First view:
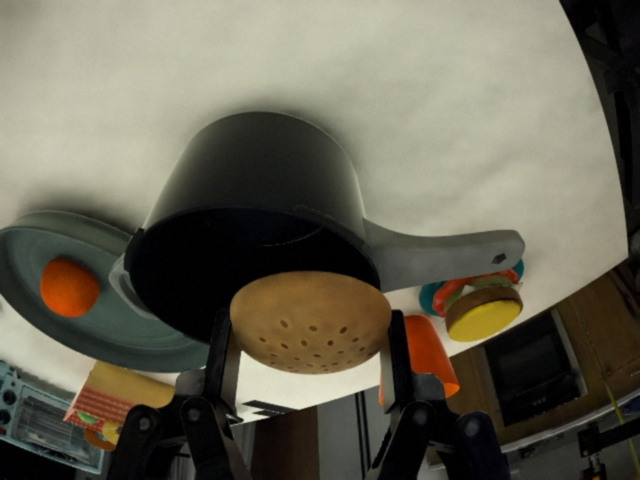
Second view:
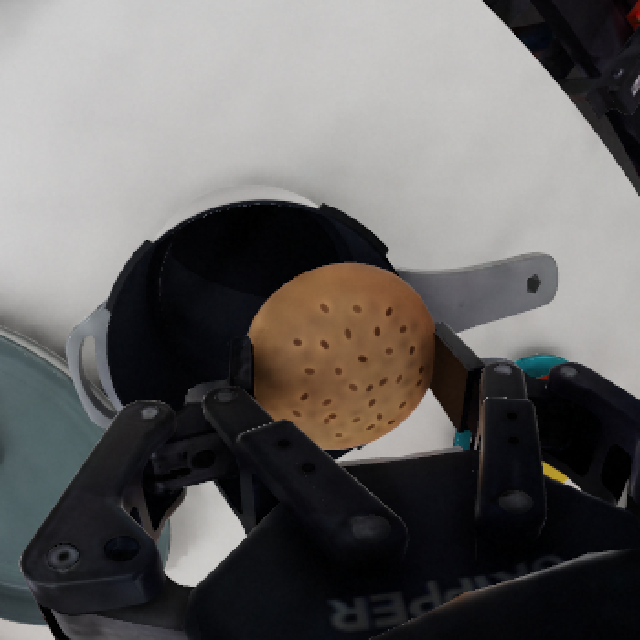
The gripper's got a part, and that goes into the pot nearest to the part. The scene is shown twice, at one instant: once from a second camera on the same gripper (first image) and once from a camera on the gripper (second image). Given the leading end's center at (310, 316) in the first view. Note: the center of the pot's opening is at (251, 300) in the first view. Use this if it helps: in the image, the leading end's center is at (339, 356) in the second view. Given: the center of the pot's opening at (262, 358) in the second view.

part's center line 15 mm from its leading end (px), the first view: (308, 349)
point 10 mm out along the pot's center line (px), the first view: (249, 320)
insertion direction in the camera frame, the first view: [-0.03, -0.73, 0.68]
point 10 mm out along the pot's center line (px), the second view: (265, 370)
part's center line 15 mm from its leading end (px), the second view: (346, 378)
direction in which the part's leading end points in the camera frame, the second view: [0.02, -0.30, 0.95]
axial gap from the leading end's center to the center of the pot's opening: 9.6 mm
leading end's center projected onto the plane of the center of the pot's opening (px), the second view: (334, 345)
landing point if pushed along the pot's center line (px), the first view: (310, 297)
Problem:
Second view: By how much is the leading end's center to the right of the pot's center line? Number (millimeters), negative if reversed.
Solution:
25.9
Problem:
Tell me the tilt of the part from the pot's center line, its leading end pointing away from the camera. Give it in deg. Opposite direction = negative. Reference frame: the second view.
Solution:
-1
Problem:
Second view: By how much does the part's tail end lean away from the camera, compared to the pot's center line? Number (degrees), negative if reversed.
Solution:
1
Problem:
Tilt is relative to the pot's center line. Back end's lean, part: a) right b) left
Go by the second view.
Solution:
b
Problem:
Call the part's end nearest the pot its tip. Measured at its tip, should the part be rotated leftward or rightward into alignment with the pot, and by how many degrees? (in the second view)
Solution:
Leftward, 4°
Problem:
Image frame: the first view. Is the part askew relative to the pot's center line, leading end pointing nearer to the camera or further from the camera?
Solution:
nearer
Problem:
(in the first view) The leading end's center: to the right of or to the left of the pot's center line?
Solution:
right
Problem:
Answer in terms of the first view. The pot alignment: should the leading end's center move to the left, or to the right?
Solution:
left
